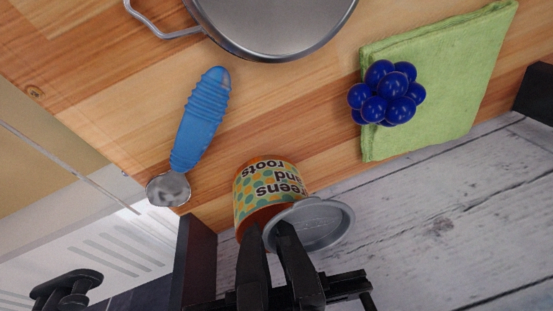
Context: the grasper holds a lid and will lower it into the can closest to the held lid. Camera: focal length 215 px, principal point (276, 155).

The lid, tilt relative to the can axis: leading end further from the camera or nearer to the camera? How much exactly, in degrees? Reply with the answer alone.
nearer, 1°
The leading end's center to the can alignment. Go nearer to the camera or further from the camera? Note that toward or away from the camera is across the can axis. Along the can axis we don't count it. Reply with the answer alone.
further
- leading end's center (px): (306, 224)
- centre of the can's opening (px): (278, 230)
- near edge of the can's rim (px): (269, 205)
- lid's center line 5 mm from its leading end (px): (308, 230)
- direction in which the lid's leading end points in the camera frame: [-0.17, -0.63, 0.76]
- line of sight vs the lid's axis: 60°
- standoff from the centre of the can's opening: 5.6 mm
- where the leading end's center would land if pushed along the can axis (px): (304, 217)
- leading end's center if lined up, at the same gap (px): (279, 237)
